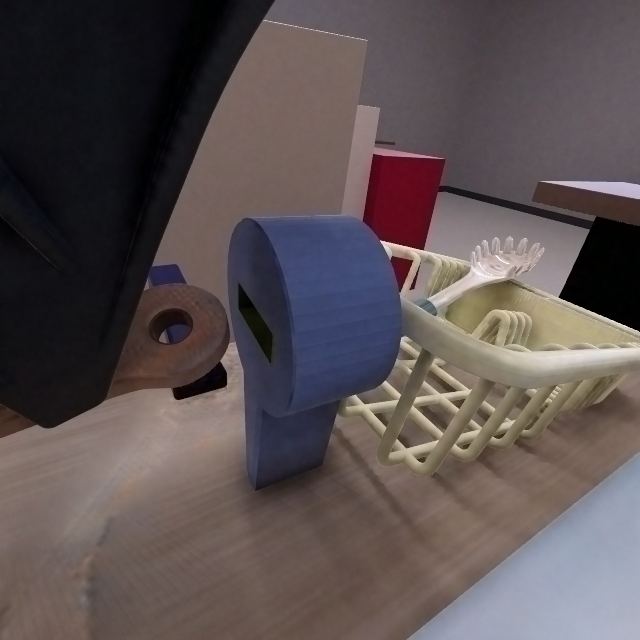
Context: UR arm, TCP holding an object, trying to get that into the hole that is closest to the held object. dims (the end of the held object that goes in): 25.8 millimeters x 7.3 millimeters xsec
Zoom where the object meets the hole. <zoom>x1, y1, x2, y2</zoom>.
<zoom>100, 220, 320, 440</zoom>
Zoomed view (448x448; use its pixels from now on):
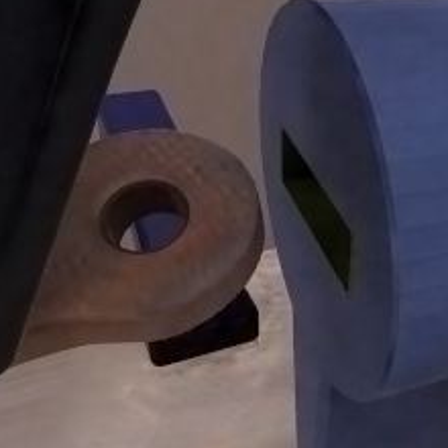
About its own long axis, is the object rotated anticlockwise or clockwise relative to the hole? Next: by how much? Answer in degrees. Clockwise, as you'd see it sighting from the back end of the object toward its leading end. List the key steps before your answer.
Across its leading end, its midline runs from (241, 159) to (273, 231)
Matched to the hole, that would run from (244, 171) to (270, 219)
So it's rolled about 23° clockwise
Answer: 23° clockwise
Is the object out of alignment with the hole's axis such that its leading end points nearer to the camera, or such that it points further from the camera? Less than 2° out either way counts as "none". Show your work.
If it were straight, the object would be seen about 78° from end-on
It's seen about 85° from end-on
Its back end leans 85 - 78 = 7° further from the camera, so its leading end points nearer to the camera
Answer: Nearer
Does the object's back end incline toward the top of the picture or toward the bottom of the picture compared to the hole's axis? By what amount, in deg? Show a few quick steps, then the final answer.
Leading end at (256, 194)
10 mm back along its center line: (177, 221)
If it were straight, that would be at (174, 207)
The difference has a component of 14.6 px toward the bottom of the picture
At about 8.25 px/mm, that's 14.6 / 8.25 = 1.8 mm
Its back end leans asin(1.8 / 10) = 10° that way, so its leading end points toward the top of the picture
Answer: 10° down
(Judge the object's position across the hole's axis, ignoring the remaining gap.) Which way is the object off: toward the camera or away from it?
Toward the camera, 1.7 mm.
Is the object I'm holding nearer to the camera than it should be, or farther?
It's nearer than it should be.
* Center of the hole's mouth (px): (312, 203)
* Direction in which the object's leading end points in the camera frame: [0.88, -0.33, 0.33]
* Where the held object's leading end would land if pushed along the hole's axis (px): (313, 186)
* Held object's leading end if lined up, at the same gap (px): (257, 212)
